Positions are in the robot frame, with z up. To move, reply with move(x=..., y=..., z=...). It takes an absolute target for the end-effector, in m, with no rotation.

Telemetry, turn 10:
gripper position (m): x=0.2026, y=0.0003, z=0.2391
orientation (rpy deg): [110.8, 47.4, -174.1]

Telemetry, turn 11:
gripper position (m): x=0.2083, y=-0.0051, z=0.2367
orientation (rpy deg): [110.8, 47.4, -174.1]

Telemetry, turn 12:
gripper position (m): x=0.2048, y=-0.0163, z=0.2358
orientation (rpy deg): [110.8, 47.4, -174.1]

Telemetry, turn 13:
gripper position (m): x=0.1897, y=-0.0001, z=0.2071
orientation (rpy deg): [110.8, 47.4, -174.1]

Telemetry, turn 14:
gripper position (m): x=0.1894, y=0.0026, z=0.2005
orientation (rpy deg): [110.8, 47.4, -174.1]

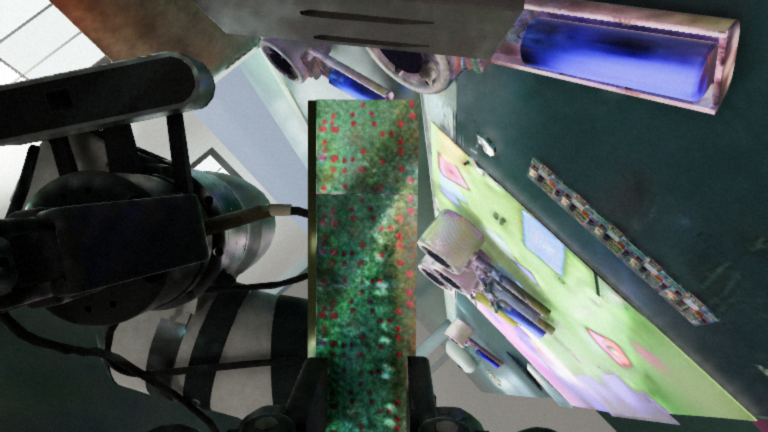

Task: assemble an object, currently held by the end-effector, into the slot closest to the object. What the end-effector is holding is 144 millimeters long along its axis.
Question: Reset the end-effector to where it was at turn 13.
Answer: move(x=0.1897, y=-0.0001, z=0.2071)
